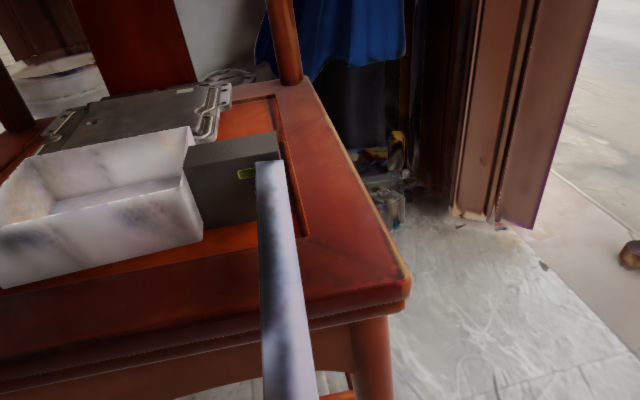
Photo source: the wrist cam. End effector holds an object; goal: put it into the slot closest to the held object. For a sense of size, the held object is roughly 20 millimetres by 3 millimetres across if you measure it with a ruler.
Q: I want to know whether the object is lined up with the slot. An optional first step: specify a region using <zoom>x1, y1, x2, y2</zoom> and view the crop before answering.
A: <zoom>210, 120, 310, 220</zoom>
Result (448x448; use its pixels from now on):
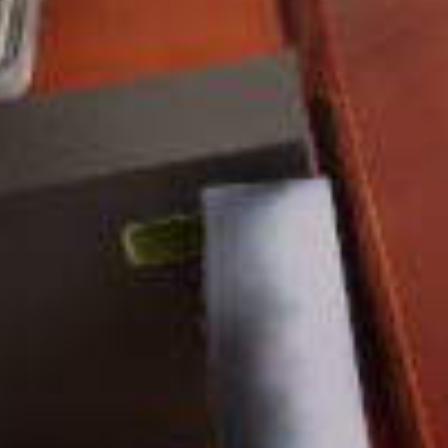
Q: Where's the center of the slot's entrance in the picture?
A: (206, 232)
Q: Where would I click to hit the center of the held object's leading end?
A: (265, 190)
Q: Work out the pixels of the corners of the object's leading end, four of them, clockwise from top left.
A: (199, 187), (328, 177), (329, 193), (201, 204)
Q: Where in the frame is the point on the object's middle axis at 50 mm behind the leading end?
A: (283, 384)
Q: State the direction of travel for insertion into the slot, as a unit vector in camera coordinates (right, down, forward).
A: [-0.15, -0.57, 0.81]
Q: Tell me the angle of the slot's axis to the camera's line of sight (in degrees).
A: 31°
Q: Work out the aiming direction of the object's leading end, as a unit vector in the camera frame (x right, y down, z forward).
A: [-0.15, -0.59, 0.79]
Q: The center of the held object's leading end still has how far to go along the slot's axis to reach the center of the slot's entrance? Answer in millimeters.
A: 3 mm
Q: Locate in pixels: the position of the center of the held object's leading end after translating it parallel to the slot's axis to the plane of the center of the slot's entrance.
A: (264, 180)
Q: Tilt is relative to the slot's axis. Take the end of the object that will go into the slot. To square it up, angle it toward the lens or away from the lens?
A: Away from the lens
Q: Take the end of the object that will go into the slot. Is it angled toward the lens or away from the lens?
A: Toward the lens
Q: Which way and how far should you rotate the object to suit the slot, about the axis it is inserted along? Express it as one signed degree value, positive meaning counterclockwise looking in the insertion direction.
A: +6°
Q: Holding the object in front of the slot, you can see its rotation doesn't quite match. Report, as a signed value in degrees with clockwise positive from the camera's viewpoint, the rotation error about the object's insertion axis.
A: +6 degrees
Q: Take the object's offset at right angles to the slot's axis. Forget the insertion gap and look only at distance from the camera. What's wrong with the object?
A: Too close to the camera.
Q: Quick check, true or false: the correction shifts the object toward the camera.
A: False
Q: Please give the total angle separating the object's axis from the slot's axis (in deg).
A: 2°
